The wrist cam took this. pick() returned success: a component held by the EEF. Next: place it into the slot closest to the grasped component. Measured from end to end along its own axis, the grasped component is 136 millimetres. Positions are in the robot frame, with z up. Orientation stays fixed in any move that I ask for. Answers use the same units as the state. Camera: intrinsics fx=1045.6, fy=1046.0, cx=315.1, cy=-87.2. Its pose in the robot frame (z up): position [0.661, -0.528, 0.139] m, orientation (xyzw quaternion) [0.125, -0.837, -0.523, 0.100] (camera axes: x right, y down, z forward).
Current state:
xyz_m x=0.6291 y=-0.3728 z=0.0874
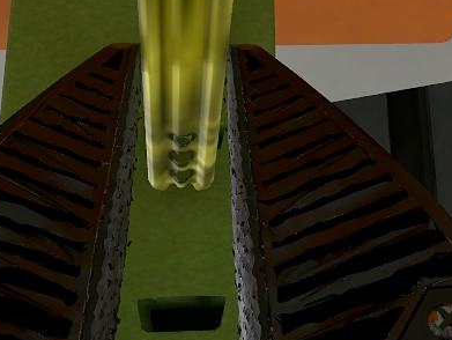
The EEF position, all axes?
x=0.6291 y=-0.3728 z=0.0874

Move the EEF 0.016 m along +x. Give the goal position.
x=0.6451 y=-0.3728 z=0.0874
